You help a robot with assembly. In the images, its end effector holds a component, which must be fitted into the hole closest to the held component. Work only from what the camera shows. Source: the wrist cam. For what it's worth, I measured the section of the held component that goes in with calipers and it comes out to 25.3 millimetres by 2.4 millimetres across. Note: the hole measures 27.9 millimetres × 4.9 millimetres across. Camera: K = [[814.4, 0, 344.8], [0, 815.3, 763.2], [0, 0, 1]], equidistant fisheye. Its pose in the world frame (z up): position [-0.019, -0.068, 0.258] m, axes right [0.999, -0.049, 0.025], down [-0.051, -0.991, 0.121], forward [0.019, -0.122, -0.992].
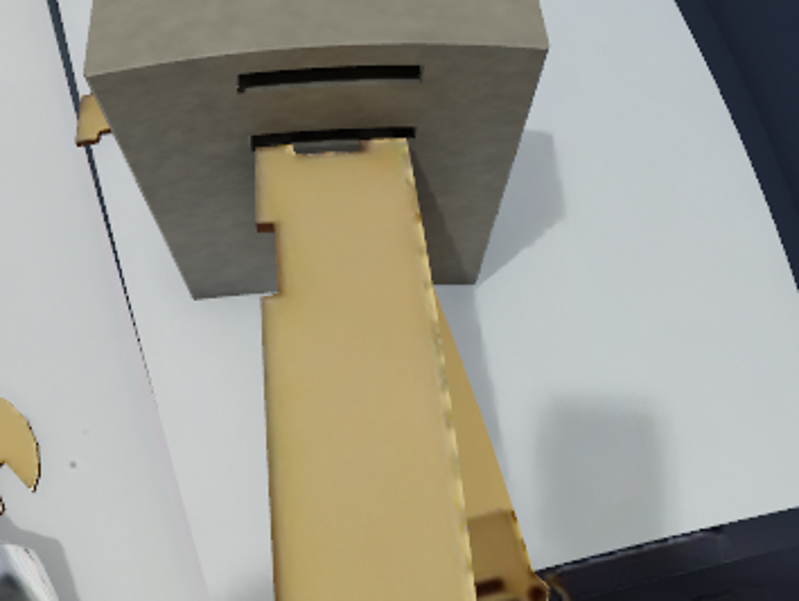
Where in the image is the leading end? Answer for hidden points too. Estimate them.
[331, 145]
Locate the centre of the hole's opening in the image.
[332, 137]
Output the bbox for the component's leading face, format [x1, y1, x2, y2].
[255, 137, 406, 157]
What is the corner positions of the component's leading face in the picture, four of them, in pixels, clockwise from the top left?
[255, 147], [406, 137], [405, 146], [257, 157]
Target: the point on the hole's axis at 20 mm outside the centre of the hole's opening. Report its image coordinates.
[338, 231]
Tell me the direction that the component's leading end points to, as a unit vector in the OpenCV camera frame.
[-0.07, -0.99, 0.09]
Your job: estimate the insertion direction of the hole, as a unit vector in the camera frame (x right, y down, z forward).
[-0.05, -0.99, -0.12]
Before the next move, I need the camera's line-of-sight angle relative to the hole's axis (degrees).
53
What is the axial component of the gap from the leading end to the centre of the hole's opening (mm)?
2
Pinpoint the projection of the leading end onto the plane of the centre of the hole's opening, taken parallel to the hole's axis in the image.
[330, 139]
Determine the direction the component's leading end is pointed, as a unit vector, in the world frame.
[-0.01, 0.98, -0.21]
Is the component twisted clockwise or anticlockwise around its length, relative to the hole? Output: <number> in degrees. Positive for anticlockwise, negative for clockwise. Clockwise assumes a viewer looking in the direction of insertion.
0
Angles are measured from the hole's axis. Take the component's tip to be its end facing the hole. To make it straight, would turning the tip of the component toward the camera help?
Yes
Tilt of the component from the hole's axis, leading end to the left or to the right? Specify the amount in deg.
1 degree left
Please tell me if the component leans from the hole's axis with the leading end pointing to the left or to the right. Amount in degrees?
1 degree left
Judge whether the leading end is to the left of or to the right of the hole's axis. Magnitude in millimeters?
0 mm
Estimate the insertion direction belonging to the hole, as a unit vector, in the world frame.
[0.00, 1.00, 0.00]
